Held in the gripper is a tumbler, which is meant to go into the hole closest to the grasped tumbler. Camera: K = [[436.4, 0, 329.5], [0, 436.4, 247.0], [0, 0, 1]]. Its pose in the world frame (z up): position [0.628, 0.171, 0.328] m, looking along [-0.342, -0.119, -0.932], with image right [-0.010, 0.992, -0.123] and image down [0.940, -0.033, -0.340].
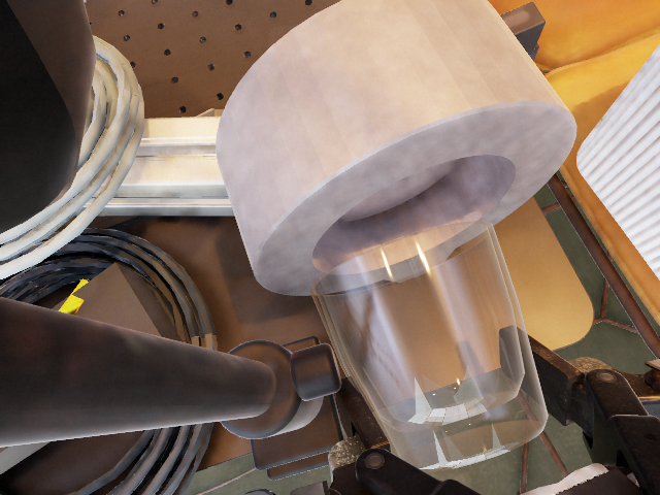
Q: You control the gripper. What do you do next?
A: Tilt the tumbler's tail end 5° right and 4° closer to the camera, pivoting on its leading end. Shift the tumbler 10.7 mm right and 20.5 mm closer to the camera. Then guide it straight in.

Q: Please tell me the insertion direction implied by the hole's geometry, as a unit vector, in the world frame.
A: [-0.93, -0.36, 0.00]

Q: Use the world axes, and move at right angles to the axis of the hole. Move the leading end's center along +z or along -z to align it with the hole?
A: +z

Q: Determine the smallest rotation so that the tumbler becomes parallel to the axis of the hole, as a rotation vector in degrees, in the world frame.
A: [2, -4, 4]

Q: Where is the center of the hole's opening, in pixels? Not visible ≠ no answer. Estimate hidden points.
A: (412, 224)

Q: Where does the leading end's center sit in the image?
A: (400, 263)

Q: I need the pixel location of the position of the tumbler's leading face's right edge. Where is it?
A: (493, 228)

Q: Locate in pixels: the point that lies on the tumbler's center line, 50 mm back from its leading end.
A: (446, 386)

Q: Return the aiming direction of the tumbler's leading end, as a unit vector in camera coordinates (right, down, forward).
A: [-0.30, -0.91, 0.28]

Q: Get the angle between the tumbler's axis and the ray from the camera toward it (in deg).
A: 79°

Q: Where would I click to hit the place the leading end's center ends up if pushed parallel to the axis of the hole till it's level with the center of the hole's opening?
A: (394, 251)

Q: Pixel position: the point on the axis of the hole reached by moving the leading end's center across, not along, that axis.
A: (419, 237)

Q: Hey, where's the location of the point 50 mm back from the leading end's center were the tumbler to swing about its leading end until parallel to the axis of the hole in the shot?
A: (456, 382)
